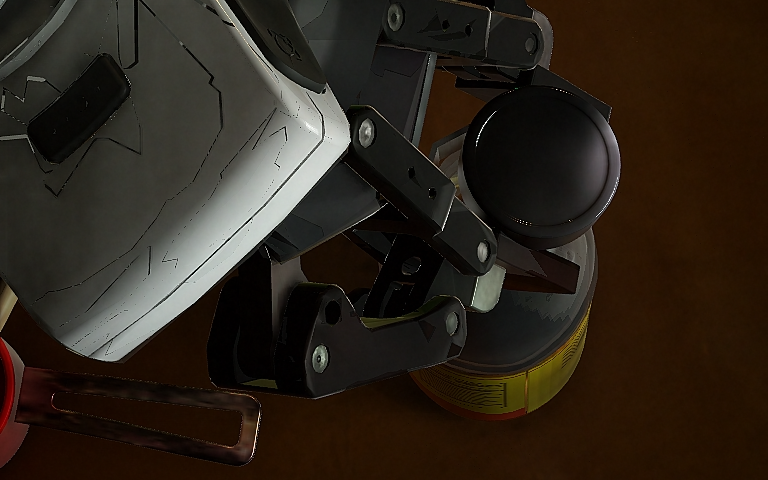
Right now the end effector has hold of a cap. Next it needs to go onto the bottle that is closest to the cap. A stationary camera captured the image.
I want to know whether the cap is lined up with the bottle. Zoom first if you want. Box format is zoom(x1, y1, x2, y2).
zoom(338, 0, 768, 430)
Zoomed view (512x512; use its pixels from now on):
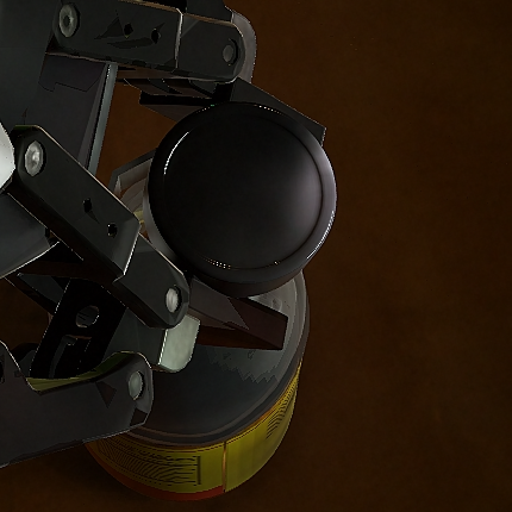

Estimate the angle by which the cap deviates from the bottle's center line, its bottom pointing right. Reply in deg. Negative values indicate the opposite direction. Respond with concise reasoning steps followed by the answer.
Bottom at (232, 209)
10 mm back along its center line: (239, 198)
If it were straight, that would be at (232, 197)
The difference has a component of 6.5 px right
At about 5.26 px/mm, that's 6.5 / 5.26 = 1.2 mm
Its top leans asin(1.2 / 10) = 7° that way, so its bottom points left
Answer: -7

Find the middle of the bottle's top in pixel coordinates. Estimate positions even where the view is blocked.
(172, 218)

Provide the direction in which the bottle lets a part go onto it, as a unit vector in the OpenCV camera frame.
[0.05, 0.20, 0.98]

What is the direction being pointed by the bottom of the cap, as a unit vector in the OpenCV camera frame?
[-0.07, 0.17, 0.98]

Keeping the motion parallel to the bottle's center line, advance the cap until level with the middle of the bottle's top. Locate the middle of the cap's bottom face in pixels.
(233, 216)

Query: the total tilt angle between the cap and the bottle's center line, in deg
7
